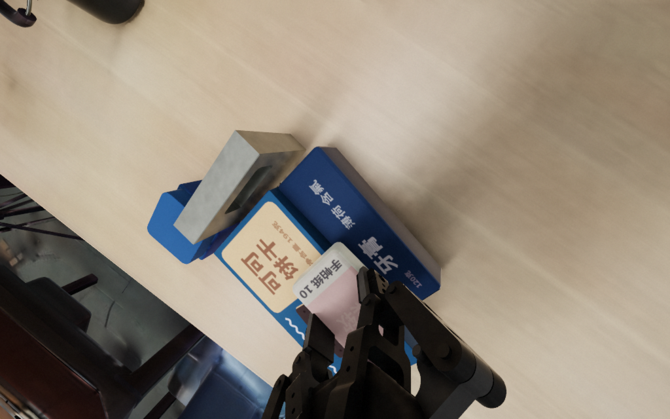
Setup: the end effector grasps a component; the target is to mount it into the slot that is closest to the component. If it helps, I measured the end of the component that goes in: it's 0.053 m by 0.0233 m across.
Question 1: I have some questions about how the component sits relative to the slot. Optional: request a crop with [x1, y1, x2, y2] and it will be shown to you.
[180, 90, 440, 350]
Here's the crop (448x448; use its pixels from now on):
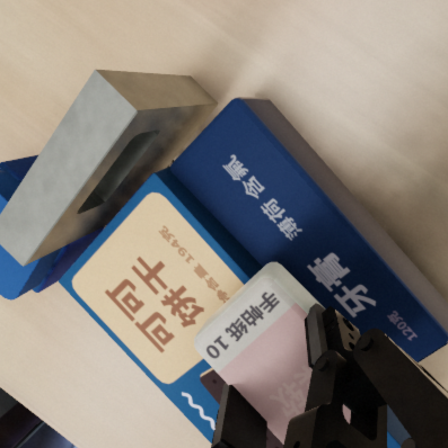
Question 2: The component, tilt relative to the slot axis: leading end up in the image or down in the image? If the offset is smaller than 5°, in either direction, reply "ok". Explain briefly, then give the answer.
Leading end at (231, 298)
50 mm back along its center line: (307, 375)
If it were straight, that would be at (309, 374)
The difference has a component of 1.5 px down in the image
At about 2.21 px/mm, that's 1.5 / 2.21 = 0.7 mm
Its rear end leans asin(0.7 / 50) = 1° that way, so its leading end points up in the image
So: ok
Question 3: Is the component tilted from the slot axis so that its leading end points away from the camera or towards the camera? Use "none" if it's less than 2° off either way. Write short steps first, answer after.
Leading end at (231, 298)
50 mm back along its center line: (307, 375)
If it were straight, that would be at (309, 374)
The difference has a component of 0.4 px away from the camera
At about 0.75 px/mm, that's 0.4 / 0.75 = 0.5 mm
Its rear end leans asin(0.5 / 50) = 1° that way, so its leading end points towards the camera
So: none
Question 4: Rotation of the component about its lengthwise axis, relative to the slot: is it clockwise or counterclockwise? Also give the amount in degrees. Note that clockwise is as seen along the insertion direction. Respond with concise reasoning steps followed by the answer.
Across its leading end, its midline runs from (197, 331) to (268, 264)
Matched to the slot, that would run from (199, 328) to (267, 267)
So it's rolled about 7° clockwise
So: clockwise, 7°
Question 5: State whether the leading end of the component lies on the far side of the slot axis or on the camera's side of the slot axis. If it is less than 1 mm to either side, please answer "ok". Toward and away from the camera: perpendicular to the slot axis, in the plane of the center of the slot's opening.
camera's side
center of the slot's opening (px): (118, 172)
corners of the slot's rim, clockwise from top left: (135, 134), (162, 128), (105, 203), (73, 216)
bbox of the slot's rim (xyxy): [73, 128, 162, 216]
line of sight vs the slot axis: 73°
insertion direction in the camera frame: [-0.71, -0.70, 0.00]
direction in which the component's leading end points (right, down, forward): [-0.70, -0.71, -0.01]
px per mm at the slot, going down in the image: 2.1
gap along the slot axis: 81.1 mm
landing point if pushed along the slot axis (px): (106, 176)
